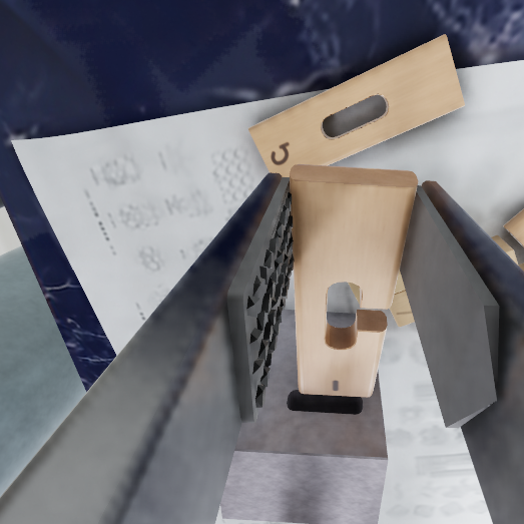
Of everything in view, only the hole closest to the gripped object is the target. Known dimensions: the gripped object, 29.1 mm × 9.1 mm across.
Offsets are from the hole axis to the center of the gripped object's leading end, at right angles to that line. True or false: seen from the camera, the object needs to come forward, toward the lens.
False
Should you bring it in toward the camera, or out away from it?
Out away from it
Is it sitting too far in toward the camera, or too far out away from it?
Too far in toward the camera
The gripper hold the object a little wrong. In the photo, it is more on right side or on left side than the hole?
Right side
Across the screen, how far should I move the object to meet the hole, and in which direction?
3.9 mm to the left
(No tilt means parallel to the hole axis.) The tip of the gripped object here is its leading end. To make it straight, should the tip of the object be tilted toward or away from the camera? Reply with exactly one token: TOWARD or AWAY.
TOWARD
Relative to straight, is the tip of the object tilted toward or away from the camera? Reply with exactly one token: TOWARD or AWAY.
AWAY
